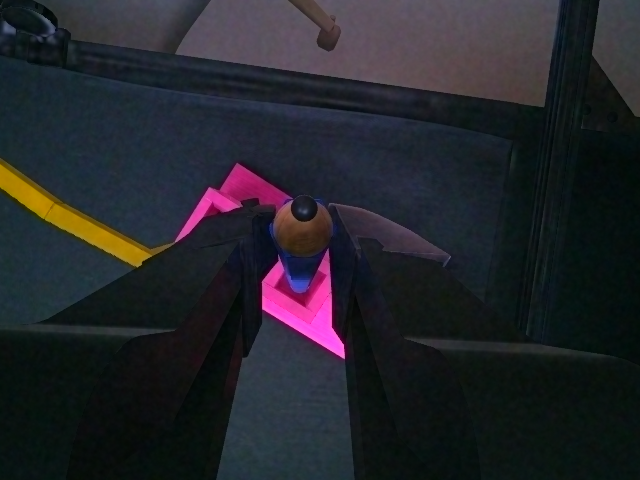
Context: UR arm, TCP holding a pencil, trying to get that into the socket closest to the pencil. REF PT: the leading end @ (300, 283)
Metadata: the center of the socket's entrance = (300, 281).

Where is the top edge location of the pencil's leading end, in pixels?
(299, 273)

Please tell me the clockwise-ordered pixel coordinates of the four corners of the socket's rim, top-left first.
(294, 256), (325, 275), (305, 306), (274, 287)

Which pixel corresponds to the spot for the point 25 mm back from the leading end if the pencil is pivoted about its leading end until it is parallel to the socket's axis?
(302, 290)

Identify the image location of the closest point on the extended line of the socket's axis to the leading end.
(300, 282)

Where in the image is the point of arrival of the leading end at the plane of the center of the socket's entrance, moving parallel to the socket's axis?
(299, 282)

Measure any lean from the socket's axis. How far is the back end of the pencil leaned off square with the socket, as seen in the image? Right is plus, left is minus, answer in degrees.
-2°

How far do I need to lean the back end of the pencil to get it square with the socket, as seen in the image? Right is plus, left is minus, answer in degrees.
2°

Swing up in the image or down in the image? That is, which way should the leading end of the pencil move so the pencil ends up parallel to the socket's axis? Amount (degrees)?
11° up
